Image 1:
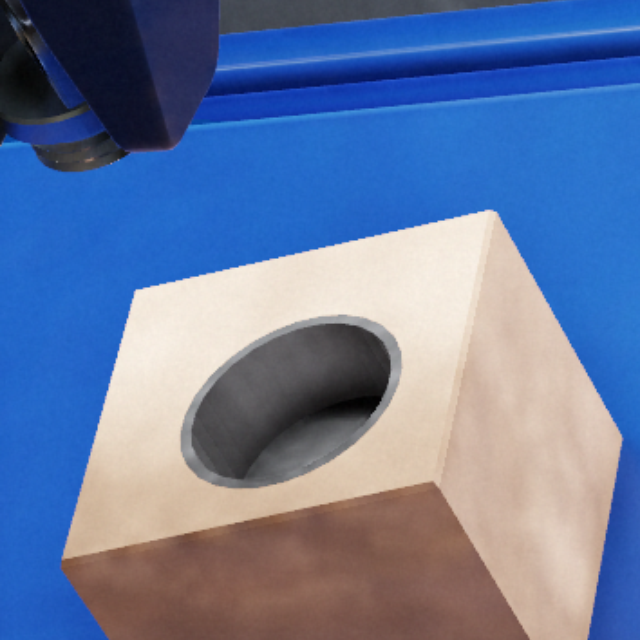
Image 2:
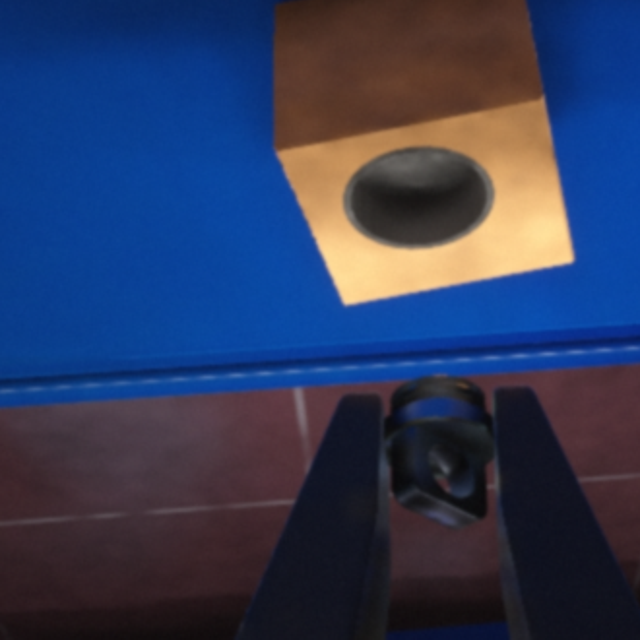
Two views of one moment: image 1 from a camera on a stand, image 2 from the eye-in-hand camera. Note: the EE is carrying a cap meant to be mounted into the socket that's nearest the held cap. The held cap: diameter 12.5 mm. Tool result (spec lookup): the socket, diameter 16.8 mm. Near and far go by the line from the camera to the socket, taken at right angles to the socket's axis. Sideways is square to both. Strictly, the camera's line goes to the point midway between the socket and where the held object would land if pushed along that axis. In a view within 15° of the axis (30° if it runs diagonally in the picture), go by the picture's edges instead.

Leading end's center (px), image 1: [101, 127]
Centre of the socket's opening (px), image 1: [290, 400]
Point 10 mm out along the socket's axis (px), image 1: [234, 308]
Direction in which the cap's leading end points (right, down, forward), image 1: [0.26, 0.68, 0.69]
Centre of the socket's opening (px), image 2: [419, 200]
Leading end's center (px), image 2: [438, 399]
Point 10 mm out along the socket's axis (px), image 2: [424, 262]
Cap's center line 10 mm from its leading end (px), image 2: [439, 482]
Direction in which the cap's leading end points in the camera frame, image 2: [-0.05, -0.79, 0.61]
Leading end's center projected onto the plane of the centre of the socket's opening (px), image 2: [419, 189]
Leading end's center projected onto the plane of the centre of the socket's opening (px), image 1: [282, 418]

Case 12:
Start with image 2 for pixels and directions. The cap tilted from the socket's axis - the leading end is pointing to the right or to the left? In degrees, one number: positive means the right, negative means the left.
3

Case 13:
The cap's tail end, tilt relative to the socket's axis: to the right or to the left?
Left

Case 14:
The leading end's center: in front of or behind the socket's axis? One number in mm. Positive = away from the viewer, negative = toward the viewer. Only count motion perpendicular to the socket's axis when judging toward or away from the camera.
-2
